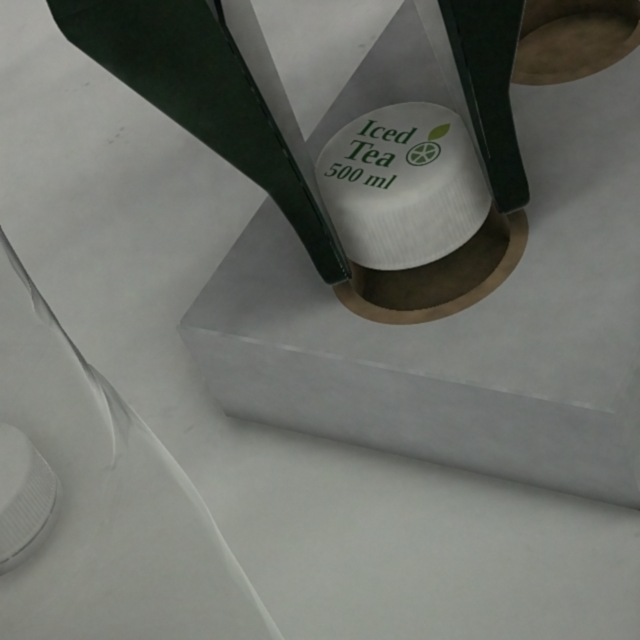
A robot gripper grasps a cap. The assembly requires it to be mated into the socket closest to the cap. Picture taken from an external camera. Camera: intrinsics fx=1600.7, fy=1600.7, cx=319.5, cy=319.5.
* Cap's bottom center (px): (412, 212)
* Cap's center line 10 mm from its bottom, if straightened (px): (397, 173)
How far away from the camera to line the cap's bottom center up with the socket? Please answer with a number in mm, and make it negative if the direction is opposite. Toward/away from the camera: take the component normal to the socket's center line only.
-7.9
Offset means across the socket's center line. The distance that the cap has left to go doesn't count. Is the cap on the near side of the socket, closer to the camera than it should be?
No
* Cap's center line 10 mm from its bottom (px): (397, 173)
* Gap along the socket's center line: 2.6 mm
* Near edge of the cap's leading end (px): (432, 262)
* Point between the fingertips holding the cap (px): (406, 195)
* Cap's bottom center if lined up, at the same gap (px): (423, 238)
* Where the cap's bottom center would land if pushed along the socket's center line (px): (416, 222)
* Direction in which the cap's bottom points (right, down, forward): [0.32, 0.68, 0.66]
